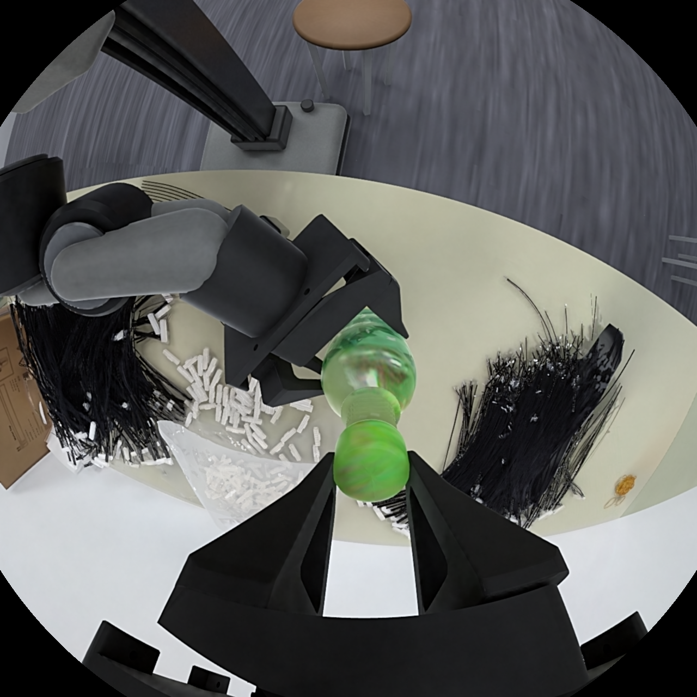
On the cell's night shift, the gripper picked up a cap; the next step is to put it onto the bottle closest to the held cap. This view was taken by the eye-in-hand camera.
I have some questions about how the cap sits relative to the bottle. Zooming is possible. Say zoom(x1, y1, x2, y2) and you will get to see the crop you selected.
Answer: zoom(320, 380, 430, 490)
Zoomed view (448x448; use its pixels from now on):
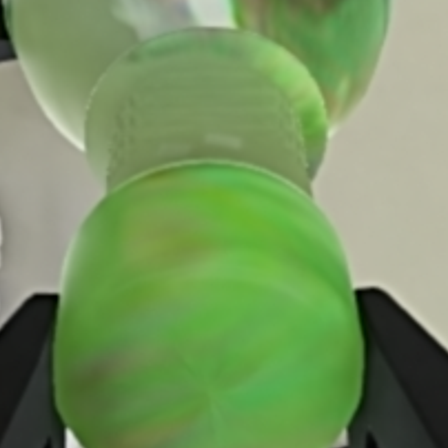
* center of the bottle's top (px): [209, 220]
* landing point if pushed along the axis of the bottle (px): [203, 218]
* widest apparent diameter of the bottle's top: 212 px
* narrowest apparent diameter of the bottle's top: 166 px
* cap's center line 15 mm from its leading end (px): [207, 364]
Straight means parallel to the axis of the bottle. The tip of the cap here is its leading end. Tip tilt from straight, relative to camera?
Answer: 7.4° away from the camera.
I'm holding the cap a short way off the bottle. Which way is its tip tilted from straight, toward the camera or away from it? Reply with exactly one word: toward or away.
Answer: away
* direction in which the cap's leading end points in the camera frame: [0.05, -0.22, 0.98]
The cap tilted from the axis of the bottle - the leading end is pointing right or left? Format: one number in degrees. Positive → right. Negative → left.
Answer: -0.6
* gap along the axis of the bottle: 11.2 mm
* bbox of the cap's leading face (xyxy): [64, 157, 345, 389]
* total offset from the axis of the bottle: 0.7 mm
